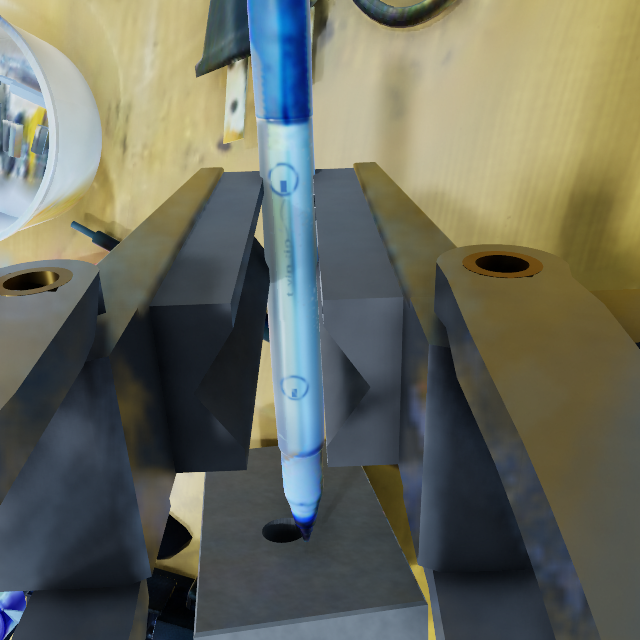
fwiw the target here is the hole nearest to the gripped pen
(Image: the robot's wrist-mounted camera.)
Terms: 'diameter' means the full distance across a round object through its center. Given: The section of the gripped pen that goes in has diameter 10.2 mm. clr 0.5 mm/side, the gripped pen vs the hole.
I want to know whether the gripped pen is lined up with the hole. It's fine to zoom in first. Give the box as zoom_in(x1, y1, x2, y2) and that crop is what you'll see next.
zoom_in(150, 360, 420, 630)
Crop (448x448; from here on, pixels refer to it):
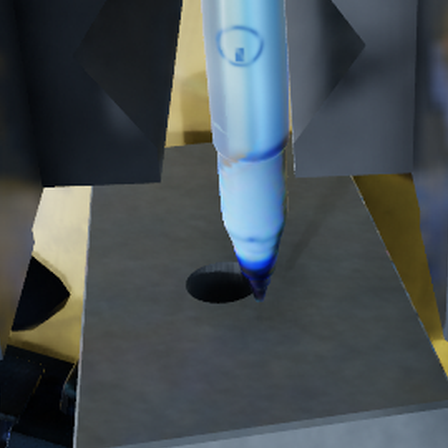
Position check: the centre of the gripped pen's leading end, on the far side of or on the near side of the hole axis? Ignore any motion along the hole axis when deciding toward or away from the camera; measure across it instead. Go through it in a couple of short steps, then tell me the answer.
Leading end at (259, 301), hole at (223, 281)
Gap along the axis ≈ 1.7 mm
Pushed straight in, it lands at (260, 311)
Its miss has a component of 32.7 px to the near side
Scale that way ≈ 3.89 px/mm
Offset = 32.7 / 3.89 = 8.4 mm
=> near side
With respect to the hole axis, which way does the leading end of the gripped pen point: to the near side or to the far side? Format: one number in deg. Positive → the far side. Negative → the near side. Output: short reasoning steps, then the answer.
If it were straight, the gripped pen would be seen about 57° from end-on
It's seen about 45° from end-on
Its rear end leans 57 - 45 = 12° to the near side, so its leading end points to the far side
=> 12
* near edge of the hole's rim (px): (223, 303)
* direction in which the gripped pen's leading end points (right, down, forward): [0.03, 0.90, 0.43]
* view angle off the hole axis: 58 degrees
